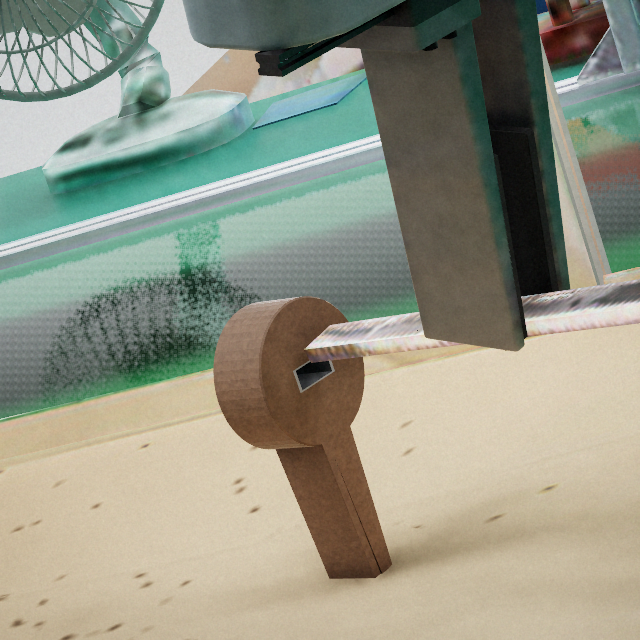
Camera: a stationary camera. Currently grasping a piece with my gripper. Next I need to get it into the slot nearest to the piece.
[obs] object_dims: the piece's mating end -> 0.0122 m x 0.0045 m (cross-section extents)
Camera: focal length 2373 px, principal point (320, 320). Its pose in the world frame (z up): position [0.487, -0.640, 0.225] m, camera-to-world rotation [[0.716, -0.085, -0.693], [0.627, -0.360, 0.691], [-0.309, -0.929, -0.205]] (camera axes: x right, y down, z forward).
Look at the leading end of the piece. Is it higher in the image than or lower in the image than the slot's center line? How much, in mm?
7.4 mm higher

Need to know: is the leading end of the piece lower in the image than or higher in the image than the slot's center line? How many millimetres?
7.4 mm higher

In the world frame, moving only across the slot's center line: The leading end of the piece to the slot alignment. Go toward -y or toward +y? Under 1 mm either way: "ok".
-y

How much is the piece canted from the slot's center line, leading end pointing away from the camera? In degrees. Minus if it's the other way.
+1

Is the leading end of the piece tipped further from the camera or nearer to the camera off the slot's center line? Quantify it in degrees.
1° further

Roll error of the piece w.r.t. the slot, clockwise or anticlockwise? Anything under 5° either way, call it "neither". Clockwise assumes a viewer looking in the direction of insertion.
anticlockwise

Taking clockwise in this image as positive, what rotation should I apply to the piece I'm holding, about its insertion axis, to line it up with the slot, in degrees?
+12°

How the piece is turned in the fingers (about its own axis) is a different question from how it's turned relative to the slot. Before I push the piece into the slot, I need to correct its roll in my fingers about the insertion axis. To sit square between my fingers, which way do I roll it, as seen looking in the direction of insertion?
Clockwise

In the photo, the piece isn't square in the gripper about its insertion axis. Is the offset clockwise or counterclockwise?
Counterclockwise

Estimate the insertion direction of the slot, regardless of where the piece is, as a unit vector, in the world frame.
[-1.00, 0.00, 0.00]

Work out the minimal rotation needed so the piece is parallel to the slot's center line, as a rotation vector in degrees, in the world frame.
[0, 1, 0]
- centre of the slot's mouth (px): (314, 371)
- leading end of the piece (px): (318, 344)
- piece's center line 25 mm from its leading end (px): (383, 335)
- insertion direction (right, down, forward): [-0.72, 0.08, 0.69]
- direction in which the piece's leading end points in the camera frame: [-0.71, 0.10, 0.70]
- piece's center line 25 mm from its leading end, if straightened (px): (384, 337)
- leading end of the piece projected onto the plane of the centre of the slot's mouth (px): (309, 345)
